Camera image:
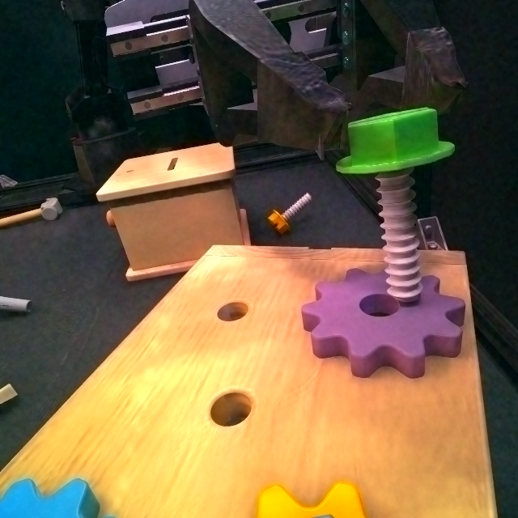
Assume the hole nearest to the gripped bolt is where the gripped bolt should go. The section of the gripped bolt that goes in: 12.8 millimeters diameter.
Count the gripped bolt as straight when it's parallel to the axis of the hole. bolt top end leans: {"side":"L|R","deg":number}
{"side":"L","deg":5}

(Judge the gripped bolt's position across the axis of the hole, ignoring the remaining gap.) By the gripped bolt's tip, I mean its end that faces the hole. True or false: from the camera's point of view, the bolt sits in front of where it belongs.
False

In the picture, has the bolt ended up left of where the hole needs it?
No

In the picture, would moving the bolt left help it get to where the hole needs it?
Yes

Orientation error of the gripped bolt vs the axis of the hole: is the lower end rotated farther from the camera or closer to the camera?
Closer

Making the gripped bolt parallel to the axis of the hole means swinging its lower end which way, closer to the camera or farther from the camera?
Farther

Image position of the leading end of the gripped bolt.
(404, 295)

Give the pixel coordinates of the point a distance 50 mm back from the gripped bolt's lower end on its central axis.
(390, 149)

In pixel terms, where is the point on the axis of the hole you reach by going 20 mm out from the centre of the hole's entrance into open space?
(378, 254)

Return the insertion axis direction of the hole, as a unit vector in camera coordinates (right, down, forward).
[0.16, 0.87, 0.47]

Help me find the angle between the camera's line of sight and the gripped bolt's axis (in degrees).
62°

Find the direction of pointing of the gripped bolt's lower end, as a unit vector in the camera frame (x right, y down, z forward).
[0.20, 0.92, 0.34]

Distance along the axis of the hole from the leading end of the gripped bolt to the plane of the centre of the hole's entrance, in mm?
1.4 mm

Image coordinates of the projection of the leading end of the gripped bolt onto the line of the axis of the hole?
(379, 301)

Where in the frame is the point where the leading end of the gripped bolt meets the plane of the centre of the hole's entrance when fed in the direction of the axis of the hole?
(404, 298)
